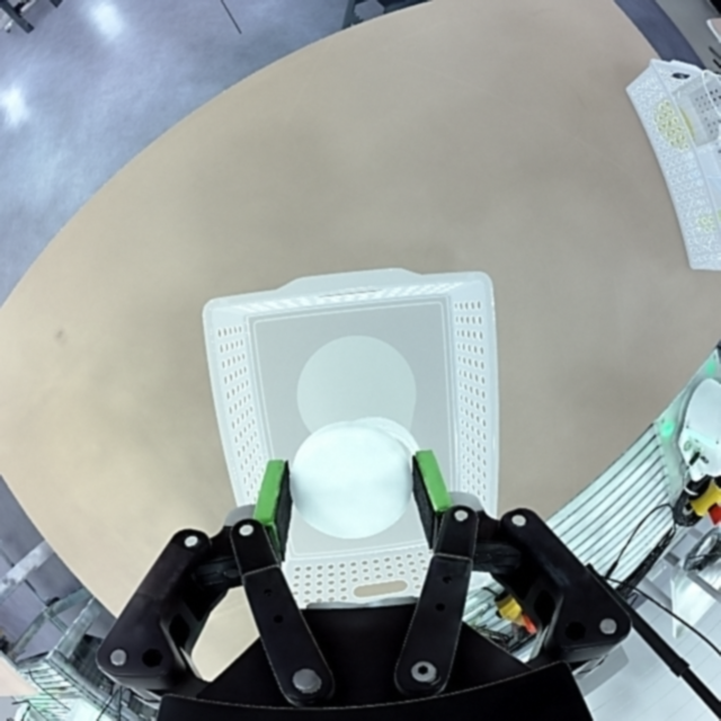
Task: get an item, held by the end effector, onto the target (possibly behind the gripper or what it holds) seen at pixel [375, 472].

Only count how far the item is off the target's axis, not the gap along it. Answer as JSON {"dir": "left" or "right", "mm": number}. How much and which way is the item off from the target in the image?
{"dir": "left", "mm": 11.2}
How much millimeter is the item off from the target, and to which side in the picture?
11.2 mm to the left
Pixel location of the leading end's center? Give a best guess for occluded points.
(351, 475)
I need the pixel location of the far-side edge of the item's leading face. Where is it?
(359, 523)
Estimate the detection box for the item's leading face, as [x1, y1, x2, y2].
[292, 420, 408, 524]
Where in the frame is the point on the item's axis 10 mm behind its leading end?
(351, 485)
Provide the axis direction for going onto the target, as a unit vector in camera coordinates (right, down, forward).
[-0.06, -0.13, 0.99]
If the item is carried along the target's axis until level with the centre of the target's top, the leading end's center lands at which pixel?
(350, 474)
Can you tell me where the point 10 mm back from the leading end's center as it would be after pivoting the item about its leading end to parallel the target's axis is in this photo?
(351, 485)
